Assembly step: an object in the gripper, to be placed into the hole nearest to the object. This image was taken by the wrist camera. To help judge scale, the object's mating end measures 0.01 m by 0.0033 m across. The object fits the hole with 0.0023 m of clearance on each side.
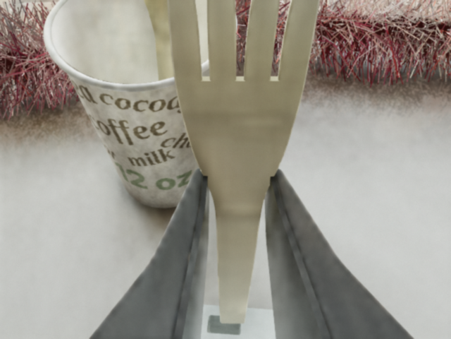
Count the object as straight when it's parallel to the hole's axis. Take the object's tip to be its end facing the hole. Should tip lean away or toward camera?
toward
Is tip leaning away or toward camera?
away
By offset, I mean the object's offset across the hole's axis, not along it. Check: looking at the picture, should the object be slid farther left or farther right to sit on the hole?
Farther left
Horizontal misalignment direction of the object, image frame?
right
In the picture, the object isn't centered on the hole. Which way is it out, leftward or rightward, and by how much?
Rightward, 3.4 mm
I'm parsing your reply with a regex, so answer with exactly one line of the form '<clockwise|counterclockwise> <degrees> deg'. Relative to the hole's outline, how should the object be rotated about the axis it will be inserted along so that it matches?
clockwise 4 deg
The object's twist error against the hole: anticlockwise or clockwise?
The twist error is anticlockwise.
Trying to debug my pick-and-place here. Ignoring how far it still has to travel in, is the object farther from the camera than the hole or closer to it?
Closer
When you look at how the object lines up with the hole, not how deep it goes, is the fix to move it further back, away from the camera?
Yes
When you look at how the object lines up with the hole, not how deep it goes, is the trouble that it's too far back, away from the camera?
No
